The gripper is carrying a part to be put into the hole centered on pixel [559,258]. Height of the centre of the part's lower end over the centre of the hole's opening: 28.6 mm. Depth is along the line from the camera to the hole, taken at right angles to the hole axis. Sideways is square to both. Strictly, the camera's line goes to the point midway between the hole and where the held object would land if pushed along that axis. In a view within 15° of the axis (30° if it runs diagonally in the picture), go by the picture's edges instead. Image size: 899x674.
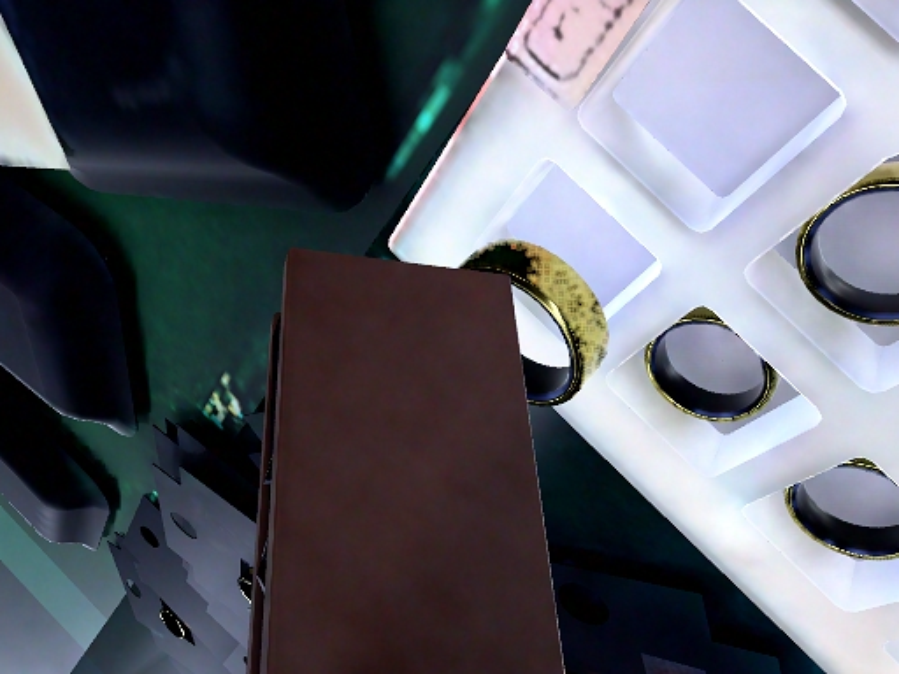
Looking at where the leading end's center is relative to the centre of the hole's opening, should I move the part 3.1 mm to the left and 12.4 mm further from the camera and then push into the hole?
No. Tilt the part's rear end 9 degrees nearer to the camera, pivoting on its leading end. Then make that move, and slide it straight in.
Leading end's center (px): (535, 310)
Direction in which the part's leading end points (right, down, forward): [0.61, -0.57, 0.55]
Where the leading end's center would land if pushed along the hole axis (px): (614, 228)
